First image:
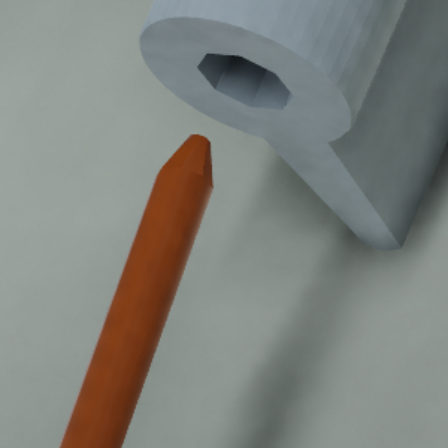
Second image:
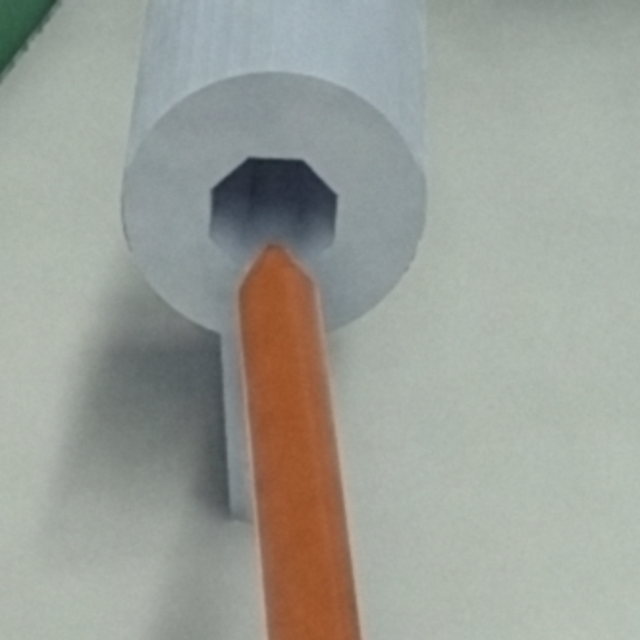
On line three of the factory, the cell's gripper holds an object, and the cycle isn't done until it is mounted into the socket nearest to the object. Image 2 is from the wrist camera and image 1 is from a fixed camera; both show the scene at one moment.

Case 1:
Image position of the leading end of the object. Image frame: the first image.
(199, 140)

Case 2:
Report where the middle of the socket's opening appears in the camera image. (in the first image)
(245, 81)

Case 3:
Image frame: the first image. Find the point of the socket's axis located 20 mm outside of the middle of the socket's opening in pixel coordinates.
(182, 223)

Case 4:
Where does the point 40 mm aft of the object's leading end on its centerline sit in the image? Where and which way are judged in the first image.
(96, 429)

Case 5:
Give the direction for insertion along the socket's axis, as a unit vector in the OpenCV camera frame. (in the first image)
[0.37, -0.83, 0.41]

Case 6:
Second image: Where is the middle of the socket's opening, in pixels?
(272, 216)

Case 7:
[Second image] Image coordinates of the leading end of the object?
(273, 257)

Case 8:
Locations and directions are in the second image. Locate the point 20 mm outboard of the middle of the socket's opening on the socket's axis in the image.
(262, 366)

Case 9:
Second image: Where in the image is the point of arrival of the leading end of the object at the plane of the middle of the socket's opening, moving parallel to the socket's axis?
(278, 179)

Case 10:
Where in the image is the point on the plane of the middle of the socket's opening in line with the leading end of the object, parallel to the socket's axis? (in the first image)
(233, 64)

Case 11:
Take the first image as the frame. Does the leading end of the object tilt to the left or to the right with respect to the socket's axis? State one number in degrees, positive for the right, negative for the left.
-3.8

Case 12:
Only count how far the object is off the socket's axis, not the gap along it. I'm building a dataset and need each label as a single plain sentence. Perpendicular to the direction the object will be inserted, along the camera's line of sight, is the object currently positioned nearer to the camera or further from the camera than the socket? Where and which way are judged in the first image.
It is positioned nearer to the camera.

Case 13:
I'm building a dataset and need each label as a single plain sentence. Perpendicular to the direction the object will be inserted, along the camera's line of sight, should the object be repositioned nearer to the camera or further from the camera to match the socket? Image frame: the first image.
It should be repositioned further from the camera.

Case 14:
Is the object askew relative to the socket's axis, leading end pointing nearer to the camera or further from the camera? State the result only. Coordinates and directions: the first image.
further

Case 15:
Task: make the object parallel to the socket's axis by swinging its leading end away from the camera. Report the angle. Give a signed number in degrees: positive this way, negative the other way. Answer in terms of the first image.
-4.9

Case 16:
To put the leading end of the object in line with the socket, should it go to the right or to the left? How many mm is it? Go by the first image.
right, 2.1 mm
